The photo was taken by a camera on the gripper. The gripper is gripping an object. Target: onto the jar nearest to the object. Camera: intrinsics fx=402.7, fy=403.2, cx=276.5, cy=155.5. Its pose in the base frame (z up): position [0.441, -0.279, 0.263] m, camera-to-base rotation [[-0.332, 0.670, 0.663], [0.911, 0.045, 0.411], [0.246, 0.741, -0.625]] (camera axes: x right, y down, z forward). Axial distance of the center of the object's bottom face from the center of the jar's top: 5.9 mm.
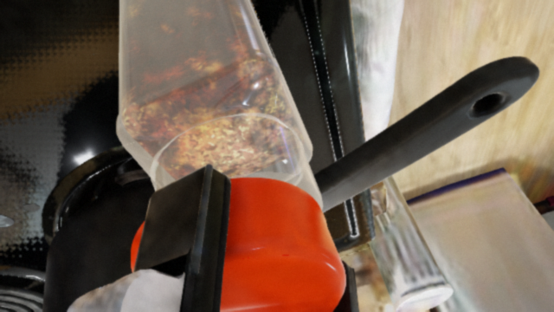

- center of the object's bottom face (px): (232, 246)
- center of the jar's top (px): (244, 225)
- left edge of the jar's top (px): (161, 245)
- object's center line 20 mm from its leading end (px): (245, 308)
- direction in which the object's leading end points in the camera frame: [-0.25, -0.64, 0.73]
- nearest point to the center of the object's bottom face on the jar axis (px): (248, 242)
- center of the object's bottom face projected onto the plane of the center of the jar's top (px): (229, 229)
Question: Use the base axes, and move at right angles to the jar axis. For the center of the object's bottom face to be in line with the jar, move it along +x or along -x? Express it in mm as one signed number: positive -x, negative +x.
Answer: 2
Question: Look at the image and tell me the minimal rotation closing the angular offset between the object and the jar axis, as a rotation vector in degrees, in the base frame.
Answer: [-3, 8, 0]
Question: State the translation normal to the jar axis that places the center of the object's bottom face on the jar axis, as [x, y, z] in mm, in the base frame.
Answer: [-1.9, 4.4, 0.0]
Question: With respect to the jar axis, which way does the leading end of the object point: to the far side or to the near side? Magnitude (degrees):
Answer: far side, 8°
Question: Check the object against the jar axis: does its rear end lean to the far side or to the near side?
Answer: near side
